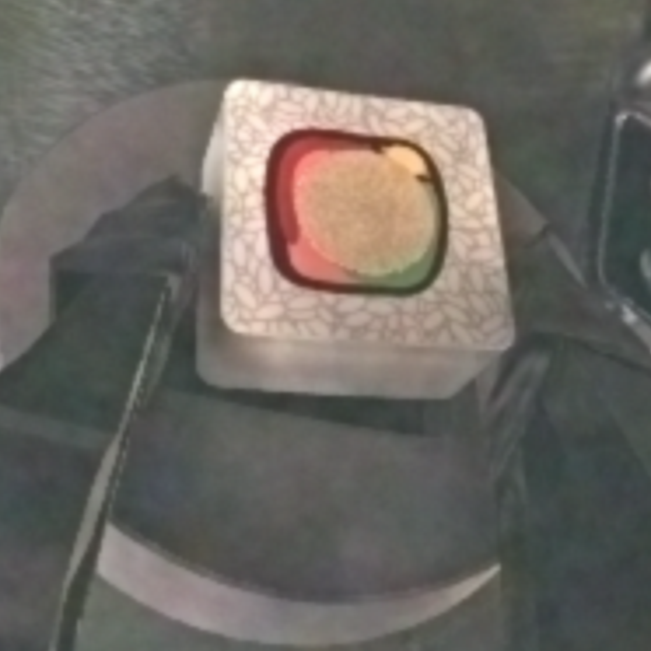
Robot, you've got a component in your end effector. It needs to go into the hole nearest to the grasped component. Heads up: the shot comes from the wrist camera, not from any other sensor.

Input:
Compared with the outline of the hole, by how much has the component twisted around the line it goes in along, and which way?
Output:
Anticlockwise, 8°.

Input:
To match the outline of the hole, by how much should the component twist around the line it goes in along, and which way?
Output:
Clockwise, 8°.

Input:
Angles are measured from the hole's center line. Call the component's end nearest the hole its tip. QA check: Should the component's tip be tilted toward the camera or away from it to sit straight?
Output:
The tip should be tilted 11° toward the camera.

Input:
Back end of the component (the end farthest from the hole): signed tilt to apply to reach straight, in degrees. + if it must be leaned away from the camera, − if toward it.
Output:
11°

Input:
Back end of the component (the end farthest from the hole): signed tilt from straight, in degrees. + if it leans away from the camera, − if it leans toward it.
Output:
-11°

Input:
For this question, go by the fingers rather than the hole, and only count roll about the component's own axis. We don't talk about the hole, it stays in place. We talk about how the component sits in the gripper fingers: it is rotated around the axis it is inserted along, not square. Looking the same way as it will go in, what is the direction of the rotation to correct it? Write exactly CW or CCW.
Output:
CW
